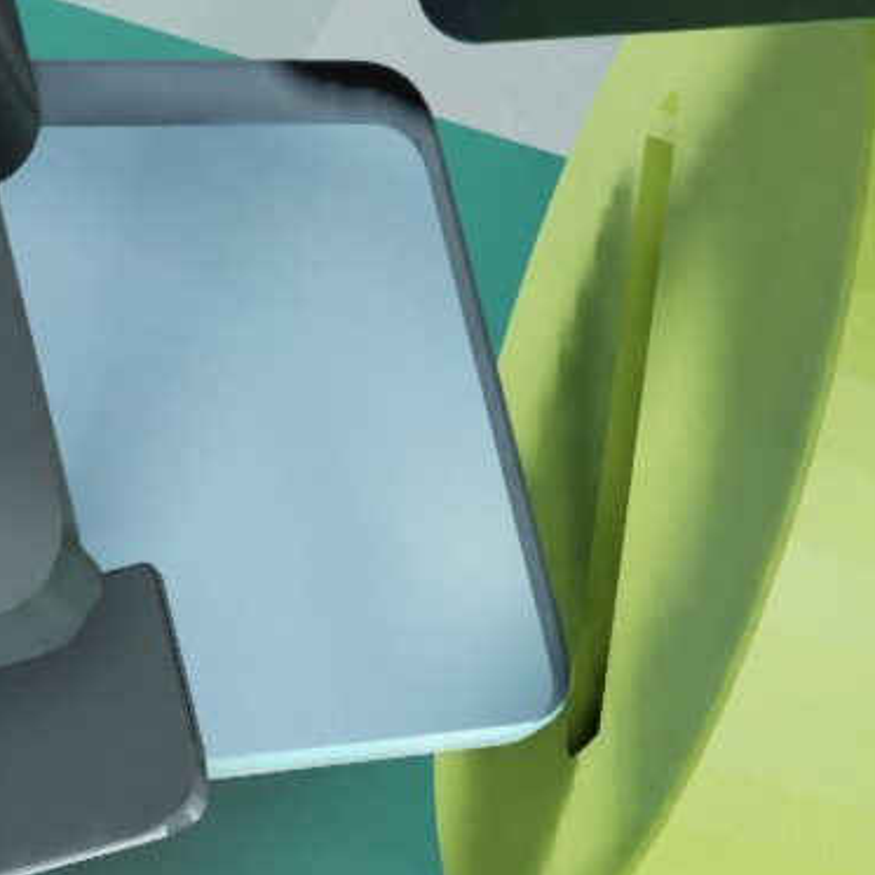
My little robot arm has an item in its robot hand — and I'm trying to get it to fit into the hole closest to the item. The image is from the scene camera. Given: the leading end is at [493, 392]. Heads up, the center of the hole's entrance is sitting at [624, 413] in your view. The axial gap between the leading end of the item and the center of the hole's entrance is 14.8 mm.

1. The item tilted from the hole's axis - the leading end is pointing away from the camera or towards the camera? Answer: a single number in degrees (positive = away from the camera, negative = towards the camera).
17.7

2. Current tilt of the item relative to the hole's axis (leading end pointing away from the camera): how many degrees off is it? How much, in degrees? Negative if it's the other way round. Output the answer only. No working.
17.7

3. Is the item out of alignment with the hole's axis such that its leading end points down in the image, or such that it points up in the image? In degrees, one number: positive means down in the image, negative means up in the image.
-16.1
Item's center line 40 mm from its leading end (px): [157, 411]
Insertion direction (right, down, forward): [0.92, 0.22, 0.31]
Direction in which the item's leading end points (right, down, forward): [0.84, -0.12, 0.53]
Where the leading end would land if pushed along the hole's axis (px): [619, 428]
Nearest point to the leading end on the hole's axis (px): [498, 378]
